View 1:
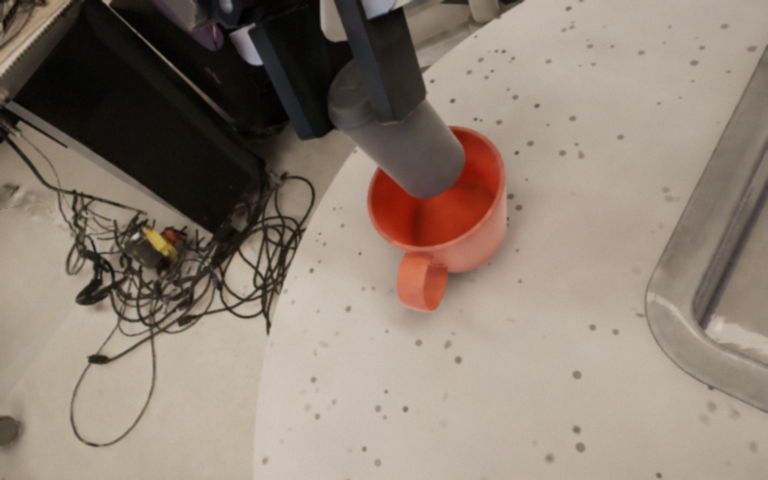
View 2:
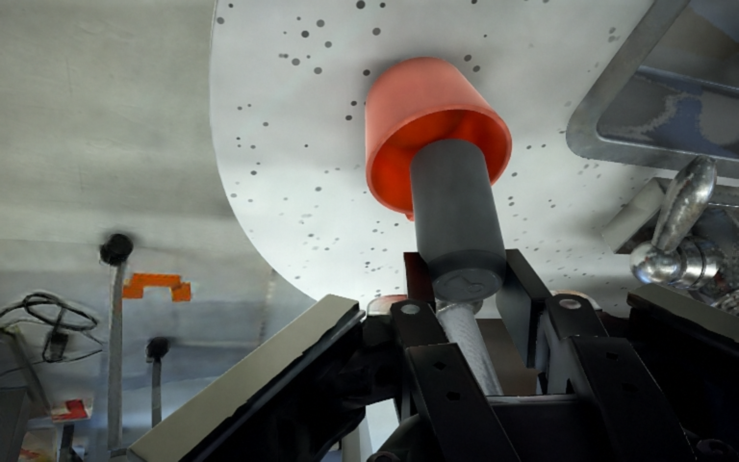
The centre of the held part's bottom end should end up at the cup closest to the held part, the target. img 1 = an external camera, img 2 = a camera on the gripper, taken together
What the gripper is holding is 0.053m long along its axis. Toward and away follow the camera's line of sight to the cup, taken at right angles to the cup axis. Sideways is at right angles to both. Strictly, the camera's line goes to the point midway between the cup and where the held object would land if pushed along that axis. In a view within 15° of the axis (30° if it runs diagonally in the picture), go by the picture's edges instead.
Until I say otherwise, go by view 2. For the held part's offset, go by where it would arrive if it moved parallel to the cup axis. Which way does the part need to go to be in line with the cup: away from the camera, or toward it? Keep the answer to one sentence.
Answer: It needs to go away from the camera.

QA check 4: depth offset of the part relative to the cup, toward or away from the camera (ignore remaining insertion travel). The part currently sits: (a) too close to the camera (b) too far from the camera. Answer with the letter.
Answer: a

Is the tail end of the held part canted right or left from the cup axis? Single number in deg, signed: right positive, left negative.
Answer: -9

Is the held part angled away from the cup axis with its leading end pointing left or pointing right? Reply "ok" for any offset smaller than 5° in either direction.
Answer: right
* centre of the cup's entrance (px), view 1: (431, 184)
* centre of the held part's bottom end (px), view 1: (434, 169)
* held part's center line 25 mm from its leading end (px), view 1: (402, 133)
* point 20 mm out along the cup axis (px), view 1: (414, 156)
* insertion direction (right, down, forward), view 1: [0.40, 0.41, 0.82]
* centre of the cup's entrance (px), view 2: (439, 166)
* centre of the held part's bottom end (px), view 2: (446, 162)
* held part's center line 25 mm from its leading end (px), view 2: (454, 215)
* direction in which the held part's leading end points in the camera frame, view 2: [-0.02, -0.80, 0.59]
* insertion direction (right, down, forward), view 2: [-0.17, -0.77, 0.61]
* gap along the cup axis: 3.3 mm
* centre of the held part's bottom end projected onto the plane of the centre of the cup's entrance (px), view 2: (444, 156)
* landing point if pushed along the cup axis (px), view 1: (437, 173)
